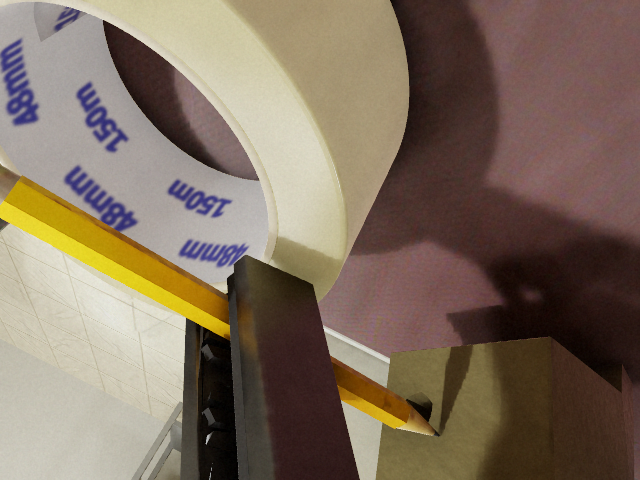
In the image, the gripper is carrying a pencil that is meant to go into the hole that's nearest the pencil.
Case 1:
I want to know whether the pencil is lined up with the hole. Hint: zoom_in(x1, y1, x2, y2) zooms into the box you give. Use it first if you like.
zoom_in(340, 320, 500, 480)
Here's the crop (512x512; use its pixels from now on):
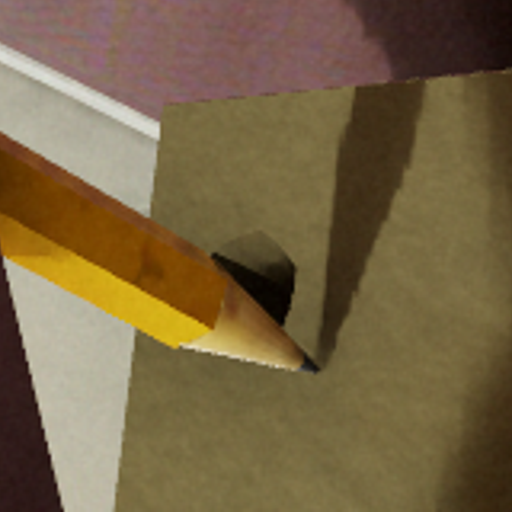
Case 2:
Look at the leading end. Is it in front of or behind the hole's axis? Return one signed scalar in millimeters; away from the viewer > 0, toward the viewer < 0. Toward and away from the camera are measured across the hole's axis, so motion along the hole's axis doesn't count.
-9.9
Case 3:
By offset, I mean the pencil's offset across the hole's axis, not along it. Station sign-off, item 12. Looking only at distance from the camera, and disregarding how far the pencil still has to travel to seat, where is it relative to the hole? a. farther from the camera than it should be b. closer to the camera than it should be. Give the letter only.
b
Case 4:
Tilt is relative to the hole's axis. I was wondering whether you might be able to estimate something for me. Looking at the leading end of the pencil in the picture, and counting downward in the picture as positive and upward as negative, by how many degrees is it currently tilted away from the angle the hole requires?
+4°
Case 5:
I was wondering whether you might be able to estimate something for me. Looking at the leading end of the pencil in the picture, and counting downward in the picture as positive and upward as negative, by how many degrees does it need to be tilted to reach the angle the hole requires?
-4°
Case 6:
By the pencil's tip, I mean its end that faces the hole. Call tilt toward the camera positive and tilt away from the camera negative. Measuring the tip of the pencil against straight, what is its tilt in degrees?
+5°
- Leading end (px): (316, 369)
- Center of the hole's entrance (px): (246, 289)
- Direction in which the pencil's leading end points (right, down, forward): [0.71, 0.52, 0.48]
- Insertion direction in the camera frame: [0.69, 0.46, 0.56]
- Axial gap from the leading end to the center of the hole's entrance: 0.3 mm
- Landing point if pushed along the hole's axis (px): (318, 370)
